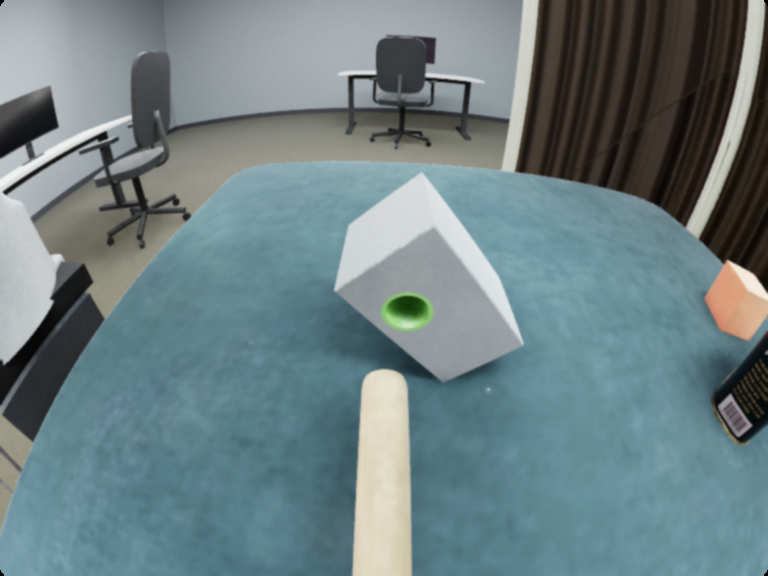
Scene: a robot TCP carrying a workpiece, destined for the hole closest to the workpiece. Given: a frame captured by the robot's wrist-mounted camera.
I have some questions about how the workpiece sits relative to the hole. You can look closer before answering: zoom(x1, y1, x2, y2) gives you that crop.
zoom(280, 260, 570, 550)
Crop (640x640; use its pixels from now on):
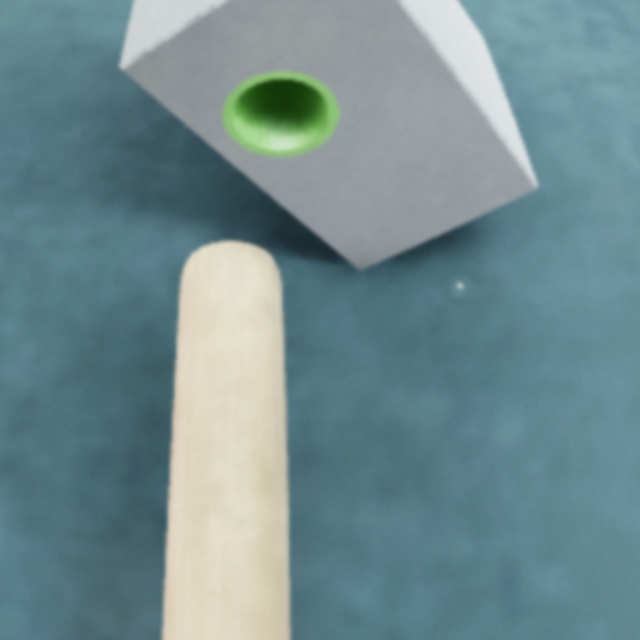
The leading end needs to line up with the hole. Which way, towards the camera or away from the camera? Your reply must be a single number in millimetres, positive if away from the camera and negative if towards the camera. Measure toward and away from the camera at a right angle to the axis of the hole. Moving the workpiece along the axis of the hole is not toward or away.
-1.2
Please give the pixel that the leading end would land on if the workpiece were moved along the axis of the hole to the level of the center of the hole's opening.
[234, 121]
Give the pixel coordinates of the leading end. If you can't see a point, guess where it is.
[231, 260]
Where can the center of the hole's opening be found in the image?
[281, 116]
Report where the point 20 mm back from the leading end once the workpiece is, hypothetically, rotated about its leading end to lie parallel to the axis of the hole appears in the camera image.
[228, 373]
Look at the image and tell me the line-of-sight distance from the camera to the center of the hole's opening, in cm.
13.5 cm
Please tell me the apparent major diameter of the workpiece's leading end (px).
88
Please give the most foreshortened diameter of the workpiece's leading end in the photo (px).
51
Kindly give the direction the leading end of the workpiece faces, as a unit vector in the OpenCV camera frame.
[0.02, -0.62, 0.78]
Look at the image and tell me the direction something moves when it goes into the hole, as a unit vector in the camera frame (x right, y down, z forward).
[0.02, -0.64, 0.77]
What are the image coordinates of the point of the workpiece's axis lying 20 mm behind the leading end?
[229, 372]
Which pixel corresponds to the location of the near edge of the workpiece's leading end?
[230, 233]
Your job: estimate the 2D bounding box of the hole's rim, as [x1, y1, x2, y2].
[231, 78, 330, 150]
